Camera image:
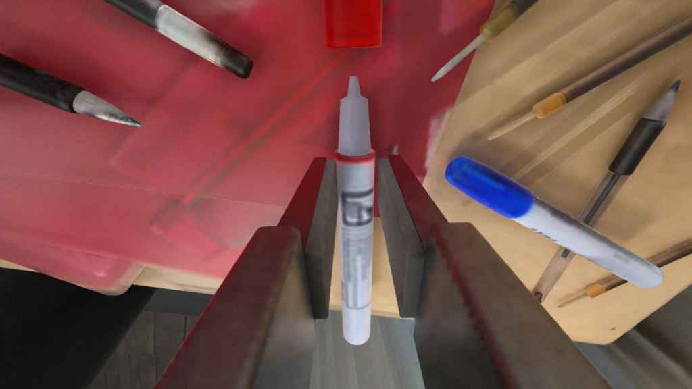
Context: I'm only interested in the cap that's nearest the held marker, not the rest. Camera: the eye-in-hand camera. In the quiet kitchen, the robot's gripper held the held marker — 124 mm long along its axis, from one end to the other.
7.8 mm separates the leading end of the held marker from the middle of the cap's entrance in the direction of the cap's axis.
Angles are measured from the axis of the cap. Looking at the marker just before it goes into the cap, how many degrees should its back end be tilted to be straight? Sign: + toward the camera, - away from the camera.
-4.7°

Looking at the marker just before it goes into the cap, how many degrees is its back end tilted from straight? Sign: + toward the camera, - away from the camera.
+4.7°

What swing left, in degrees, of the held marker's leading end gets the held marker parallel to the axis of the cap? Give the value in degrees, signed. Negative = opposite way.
1.1

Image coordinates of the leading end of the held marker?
[353, 76]

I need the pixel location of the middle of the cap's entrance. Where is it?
[353, 47]

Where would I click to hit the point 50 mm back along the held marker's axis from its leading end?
[353, 213]

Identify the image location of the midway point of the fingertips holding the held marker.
[357, 181]

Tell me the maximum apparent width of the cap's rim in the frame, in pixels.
47 px

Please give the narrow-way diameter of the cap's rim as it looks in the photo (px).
1 px

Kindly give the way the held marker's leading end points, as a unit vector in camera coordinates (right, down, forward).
[-0.01, -0.90, -0.43]

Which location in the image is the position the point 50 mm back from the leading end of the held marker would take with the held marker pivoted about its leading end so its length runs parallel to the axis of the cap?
[356, 207]

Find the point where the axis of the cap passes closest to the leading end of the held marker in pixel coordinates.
[354, 77]

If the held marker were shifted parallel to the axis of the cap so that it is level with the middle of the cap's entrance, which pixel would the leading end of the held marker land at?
[353, 47]

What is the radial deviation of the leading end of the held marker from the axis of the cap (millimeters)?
2.8 mm
